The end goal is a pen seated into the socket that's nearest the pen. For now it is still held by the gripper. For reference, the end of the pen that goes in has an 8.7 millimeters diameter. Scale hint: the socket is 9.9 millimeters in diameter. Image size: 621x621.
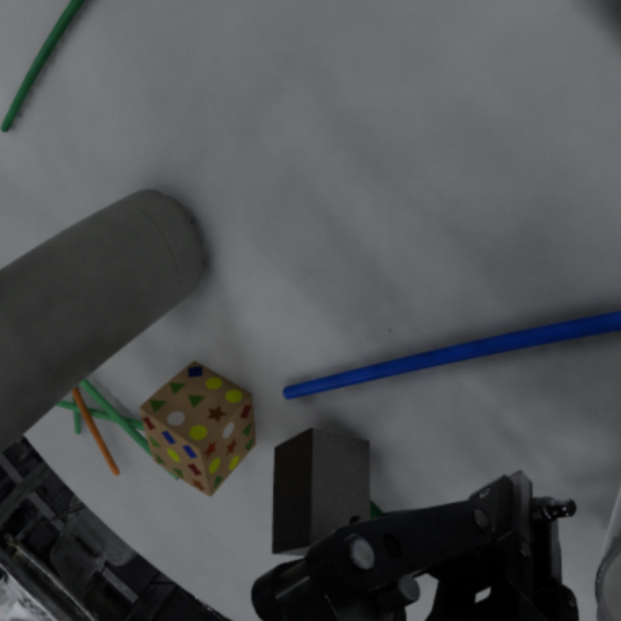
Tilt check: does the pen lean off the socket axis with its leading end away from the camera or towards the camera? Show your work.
If it were straight, the pen would be seen about 38° from end-on
It's seen about 26° from end-on
Its tail end leans 38 - 26 = 12° towards the camera, so its leading end points away from the camera
Final answer: away
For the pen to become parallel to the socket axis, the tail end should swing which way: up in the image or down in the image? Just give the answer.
up
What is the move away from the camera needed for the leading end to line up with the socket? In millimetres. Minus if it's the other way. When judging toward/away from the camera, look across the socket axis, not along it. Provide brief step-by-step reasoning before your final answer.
Leading end at (374, 520), socket at (356, 524)
Gap along the axis ≈ 18.3 mm
Pushed straight in, it lands at (353, 525)
Its miss has a component of 3.0 px towards the camera
Scale that way ≈ 1.48 px/mm
Offset = 3.0 / 1.48 = 2.0 mm
Final answer: 2.0
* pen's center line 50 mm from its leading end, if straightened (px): (442, 503)
